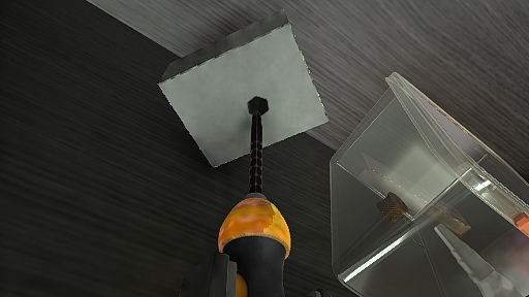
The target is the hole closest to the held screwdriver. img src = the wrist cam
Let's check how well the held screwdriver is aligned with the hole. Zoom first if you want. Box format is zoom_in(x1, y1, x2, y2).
zoom_in(190, 60, 300, 170)
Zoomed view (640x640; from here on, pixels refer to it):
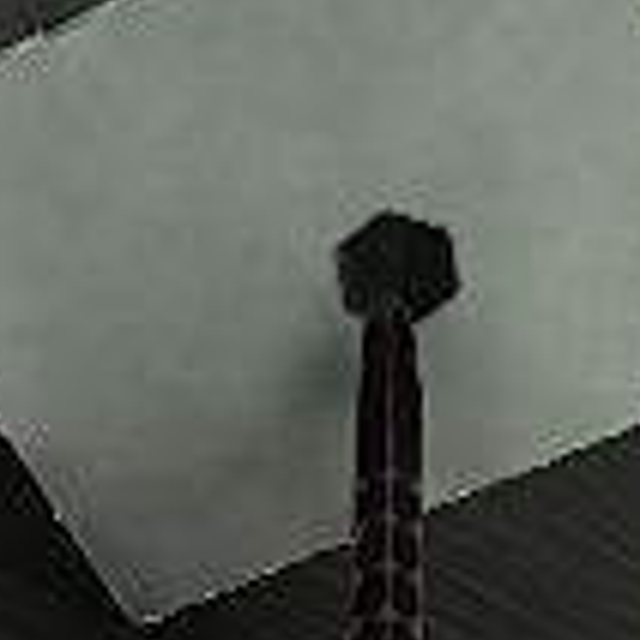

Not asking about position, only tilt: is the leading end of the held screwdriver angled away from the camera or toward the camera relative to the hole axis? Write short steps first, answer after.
Leading end at [391, 297]
30 mm back along its center line: [386, 537]
If it were straight, that would be at [396, 469]
The difference has a component of 72.8 px away from the camera
At about 10.97 px/mm, that's 72.8 / 10.97 = 6.6 mm
Its back end leans asin(6.6 / 30) = 13° that way, so its leading end points toward the camera
=> toward

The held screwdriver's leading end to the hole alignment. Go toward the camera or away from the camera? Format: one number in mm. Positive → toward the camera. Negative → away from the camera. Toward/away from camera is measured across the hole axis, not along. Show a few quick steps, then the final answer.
Leading end at [391, 297], hole at [396, 270]
Gap along the axis ≈ 2.1 mm
Pushed straight in, it lands at [391, 287]
Its miss has a component of 16.0 px away from the camera
Scale that way ≈ 10.15 px/mm
Offset = 16.0 / 10.15 = 1.6 mm
=> 1.6

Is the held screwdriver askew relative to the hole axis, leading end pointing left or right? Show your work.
Leading end at [391, 297]
30 mm back along its center line: [386, 537]
If it were straight, that would be at [396, 469]
The difference has a component of 11.8 px left
At about 12.99 px/mm, that's 11.8 / 12.99 = 0.9 mm
Its back end leans asin(0.9 / 30) = 2° that way, so its leading end points right
=> right

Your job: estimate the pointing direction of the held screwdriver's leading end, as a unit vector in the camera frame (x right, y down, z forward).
[0.00, -0.70, 0.71]

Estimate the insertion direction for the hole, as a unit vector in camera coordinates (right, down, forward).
[-0.03, -0.53, 0.85]

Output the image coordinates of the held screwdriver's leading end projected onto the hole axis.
[397, 281]
